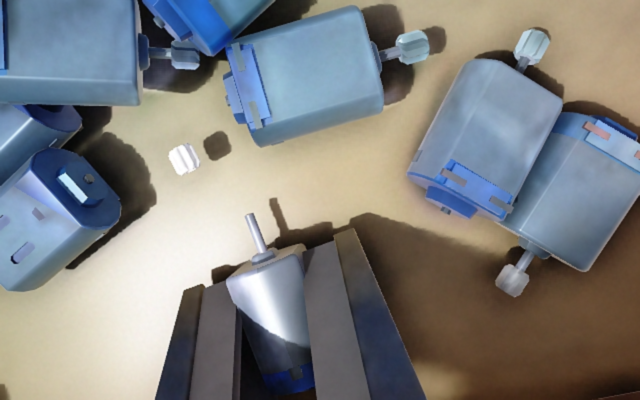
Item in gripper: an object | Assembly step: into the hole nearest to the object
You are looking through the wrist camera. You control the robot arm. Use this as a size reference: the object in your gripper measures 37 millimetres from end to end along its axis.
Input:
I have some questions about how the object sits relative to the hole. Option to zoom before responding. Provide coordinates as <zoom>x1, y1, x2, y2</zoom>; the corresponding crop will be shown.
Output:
<zoom>60, 10, 380, 330</zoom>
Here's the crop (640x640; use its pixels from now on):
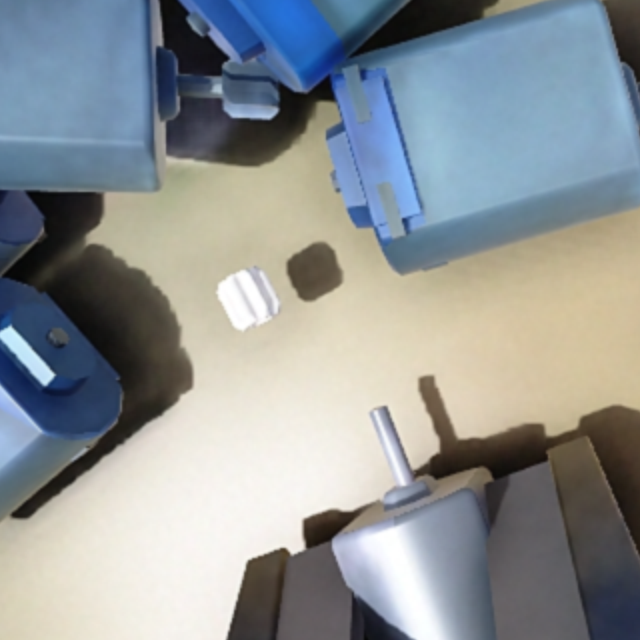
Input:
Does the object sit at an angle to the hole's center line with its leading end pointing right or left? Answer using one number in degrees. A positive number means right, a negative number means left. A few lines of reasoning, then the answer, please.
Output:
Leading end at x=376, y=407
20 mm back along its center line: x=449, y=593
If it were straight, that would be at x=469, y=584
The difference has a component of 21.7 px left
At about 10.12 px/mm, that's 21.7 / 10.12 = 2.1 mm
Its back end leans asin(2.1 / 20) = 6° that way, so its leading end points right
=> 6
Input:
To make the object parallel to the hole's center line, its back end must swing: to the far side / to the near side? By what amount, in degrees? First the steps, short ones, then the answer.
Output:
Leading end at x=376, y=407
20 mm back along its center line: x=449, y=593
If it were straight, that would be at x=469, y=584
The difference has a component of 0.8 px to the far side
At about 1.89 px/mm, that's 0.8 / 1.89 = 0.4 mm
Its back end leans asin(0.4 / 20) = 1° that way, so its leading end points to the near side
=> near side, 1°
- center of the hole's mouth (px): x=261, y=321
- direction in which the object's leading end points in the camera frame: [-0.36, -0.93, -0.03]
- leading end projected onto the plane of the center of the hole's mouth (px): x=318, y=293
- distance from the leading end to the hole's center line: 6.2 mm
